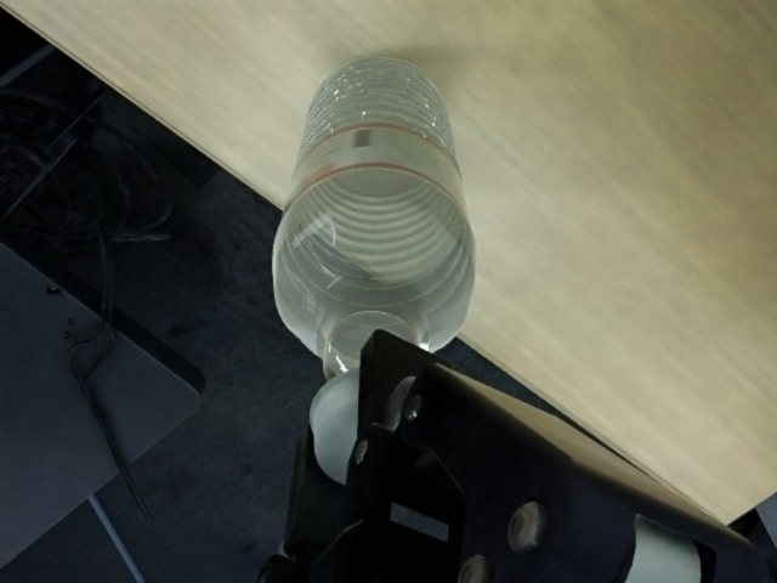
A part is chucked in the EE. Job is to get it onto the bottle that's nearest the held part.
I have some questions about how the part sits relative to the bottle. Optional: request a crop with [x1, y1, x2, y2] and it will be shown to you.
[260, 270, 480, 490]
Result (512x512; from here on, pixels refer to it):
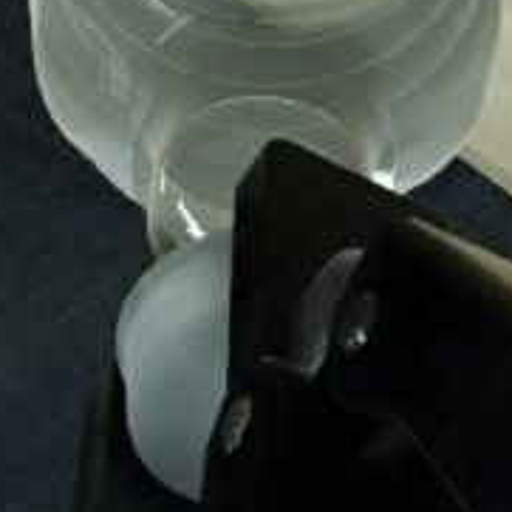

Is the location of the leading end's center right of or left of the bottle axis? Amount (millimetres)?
0.3 mm right

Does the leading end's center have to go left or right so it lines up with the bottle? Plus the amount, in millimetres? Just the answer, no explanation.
0.3 mm left

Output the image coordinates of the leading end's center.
(260, 336)

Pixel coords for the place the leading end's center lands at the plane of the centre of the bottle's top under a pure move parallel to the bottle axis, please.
(264, 188)

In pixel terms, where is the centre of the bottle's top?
(262, 188)

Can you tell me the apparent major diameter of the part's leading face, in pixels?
287

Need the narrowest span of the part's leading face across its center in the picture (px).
217

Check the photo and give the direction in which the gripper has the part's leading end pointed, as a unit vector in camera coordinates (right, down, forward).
[-0.07, -0.54, 0.84]

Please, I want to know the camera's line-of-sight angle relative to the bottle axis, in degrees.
36

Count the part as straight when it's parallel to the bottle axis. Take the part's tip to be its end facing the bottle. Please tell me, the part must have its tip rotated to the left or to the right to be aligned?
To the right.

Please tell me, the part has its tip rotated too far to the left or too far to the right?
Too far to the left.
